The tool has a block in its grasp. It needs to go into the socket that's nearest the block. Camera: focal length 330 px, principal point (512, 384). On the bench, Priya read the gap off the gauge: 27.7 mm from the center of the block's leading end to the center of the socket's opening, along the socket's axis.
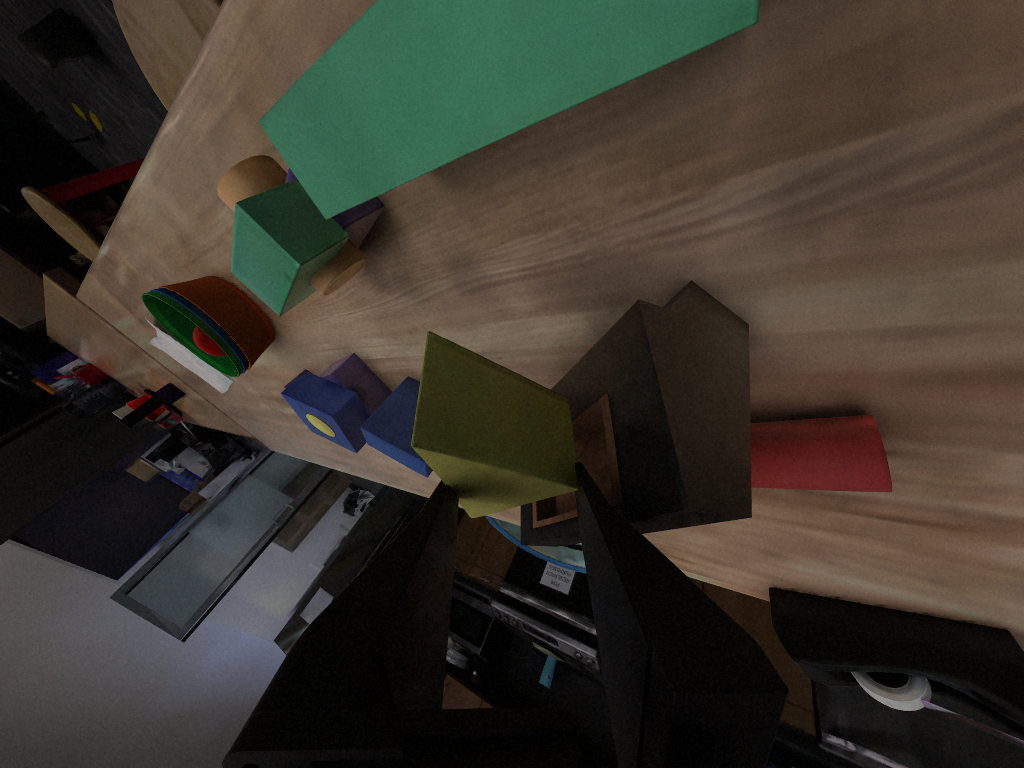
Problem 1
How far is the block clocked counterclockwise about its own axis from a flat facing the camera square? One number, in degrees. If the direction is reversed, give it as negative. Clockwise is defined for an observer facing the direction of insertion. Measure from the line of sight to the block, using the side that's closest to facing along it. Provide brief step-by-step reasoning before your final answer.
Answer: Across its leading end, its midline runs from (516, 426) to (519, 506)
Square to the camera, that would run from (527, 424) to (507, 505)
So it's rolled about 24° counterclockwise
Answer: +24

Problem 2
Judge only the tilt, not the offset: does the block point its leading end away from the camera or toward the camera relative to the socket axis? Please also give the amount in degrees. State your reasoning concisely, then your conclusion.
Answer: If it were straight, the block would be seen about 70° from end-on
It's seen about 50° from end-on
Its rear end leans 70 - 50 = 20° toward the camera, so its leading end points away from the camera
Answer: away, 20°

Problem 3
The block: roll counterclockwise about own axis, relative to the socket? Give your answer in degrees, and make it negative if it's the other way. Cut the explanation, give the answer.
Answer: +3

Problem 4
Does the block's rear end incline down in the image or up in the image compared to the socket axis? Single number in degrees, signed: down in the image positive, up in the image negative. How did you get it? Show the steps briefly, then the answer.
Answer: Leading end at (518, 463)
50 mm back along its center line: (426, 439)
If it were straight, that would be at (413, 450)
The difference has a component of 11.4 px up in the image
At about 2.42 px/mm, that's 11.4 / 2.42 = 4.7 mm
Its rear end leans asin(4.7 / 50) = 5° that way, so its leading end points down in the image
Answer: -5
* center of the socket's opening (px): (565, 469)
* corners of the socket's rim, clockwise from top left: (535, 453), (601, 404), (613, 497), (536, 522)
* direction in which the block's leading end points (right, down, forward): [0.75, 0.33, 0.57]
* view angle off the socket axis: 62°
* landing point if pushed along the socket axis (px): (568, 470)
